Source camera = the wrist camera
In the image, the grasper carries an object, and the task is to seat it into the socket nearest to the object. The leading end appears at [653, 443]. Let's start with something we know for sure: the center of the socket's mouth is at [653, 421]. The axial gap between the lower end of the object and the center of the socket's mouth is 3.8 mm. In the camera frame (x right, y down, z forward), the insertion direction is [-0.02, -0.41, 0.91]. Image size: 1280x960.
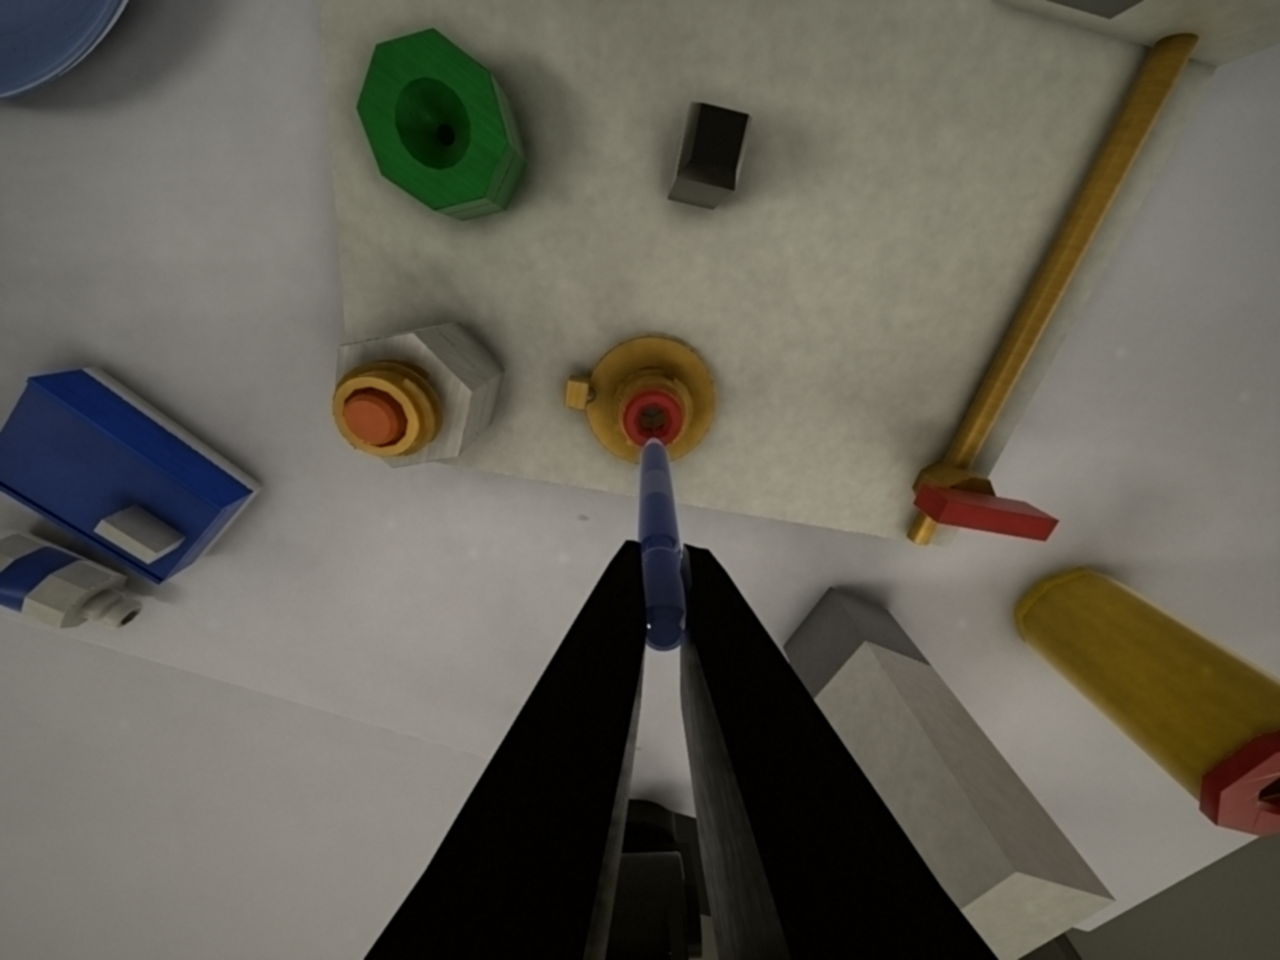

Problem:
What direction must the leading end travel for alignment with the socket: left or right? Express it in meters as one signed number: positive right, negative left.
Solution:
0.0008

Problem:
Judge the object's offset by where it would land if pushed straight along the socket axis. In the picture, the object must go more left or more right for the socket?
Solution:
More right

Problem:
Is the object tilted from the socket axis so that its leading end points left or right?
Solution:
right
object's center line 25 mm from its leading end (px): [655, 477]
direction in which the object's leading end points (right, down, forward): [0.01, -0.41, 0.91]
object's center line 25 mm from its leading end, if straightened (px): [658, 477]
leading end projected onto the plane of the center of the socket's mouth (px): [653, 438]

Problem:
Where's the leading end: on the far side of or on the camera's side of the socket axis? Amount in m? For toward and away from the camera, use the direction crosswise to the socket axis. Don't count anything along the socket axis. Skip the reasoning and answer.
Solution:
0.0054 m to the far side
